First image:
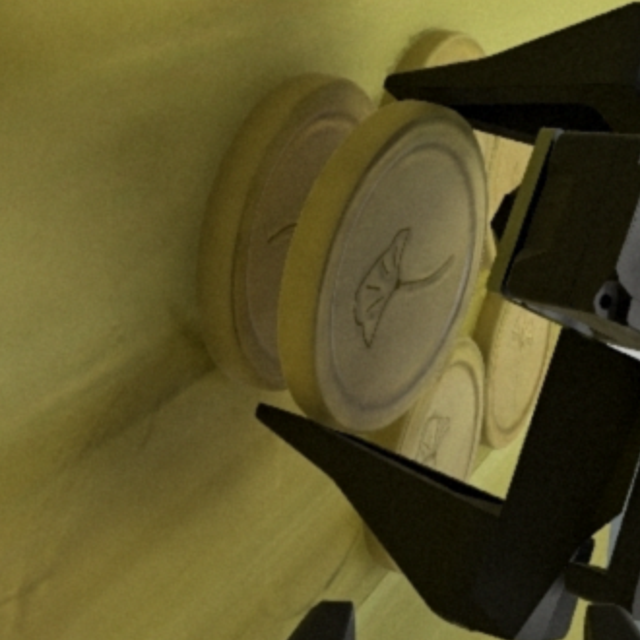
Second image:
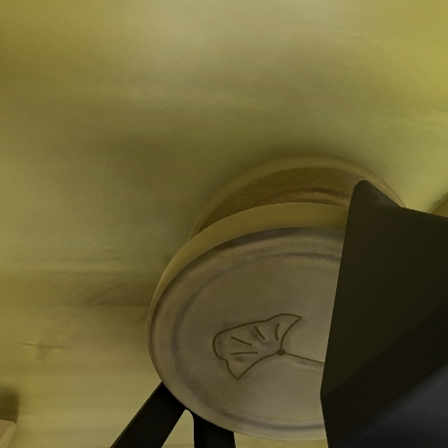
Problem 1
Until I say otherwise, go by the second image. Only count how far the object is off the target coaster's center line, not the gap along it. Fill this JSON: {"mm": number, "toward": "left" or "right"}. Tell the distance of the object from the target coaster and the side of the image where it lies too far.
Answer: {"mm": 6.5, "toward": "left"}
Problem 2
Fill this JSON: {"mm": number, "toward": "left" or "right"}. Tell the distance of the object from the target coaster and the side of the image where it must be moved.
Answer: {"mm": 6.5, "toward": "right"}
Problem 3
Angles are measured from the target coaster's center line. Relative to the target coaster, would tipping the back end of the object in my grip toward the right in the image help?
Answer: Yes
